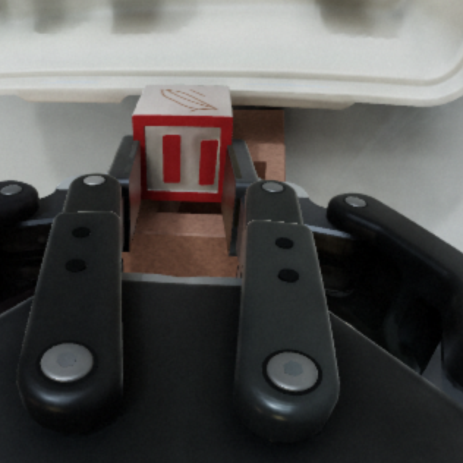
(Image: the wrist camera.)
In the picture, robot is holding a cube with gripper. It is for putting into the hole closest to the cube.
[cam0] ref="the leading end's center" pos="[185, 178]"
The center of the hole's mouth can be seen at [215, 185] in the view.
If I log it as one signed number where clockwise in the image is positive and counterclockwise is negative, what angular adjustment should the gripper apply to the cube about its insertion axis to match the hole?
8°
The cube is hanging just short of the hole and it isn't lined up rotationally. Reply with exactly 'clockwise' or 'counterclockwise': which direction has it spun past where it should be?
counterclockwise
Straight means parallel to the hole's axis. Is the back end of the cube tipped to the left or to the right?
right
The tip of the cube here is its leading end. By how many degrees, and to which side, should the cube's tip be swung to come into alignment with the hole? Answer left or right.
6 degrees, right
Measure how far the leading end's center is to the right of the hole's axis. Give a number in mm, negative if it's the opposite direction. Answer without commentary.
-10.7
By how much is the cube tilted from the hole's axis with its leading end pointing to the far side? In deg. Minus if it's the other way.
-1
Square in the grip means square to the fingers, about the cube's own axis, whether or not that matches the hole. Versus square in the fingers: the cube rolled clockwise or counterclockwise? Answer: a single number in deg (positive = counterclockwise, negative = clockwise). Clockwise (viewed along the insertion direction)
-3
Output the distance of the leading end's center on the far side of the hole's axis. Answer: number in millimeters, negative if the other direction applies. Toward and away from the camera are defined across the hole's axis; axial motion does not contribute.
0.5
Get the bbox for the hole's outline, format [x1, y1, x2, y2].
[157, 160, 266, 216]
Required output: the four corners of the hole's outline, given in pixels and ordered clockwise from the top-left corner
[178, 160], [266, 161], [262, 216], [157, 212]
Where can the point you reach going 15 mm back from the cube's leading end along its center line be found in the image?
[185, 139]
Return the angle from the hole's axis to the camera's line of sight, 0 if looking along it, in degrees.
58
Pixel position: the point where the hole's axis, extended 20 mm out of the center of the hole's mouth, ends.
[212, 134]
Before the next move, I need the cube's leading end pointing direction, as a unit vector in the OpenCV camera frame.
[0.04, 0.85, 0.53]
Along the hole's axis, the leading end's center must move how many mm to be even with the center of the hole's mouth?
3.7 mm
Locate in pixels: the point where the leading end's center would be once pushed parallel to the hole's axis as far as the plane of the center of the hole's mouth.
[186, 187]
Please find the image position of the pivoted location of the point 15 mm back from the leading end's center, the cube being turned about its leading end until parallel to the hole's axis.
[180, 140]
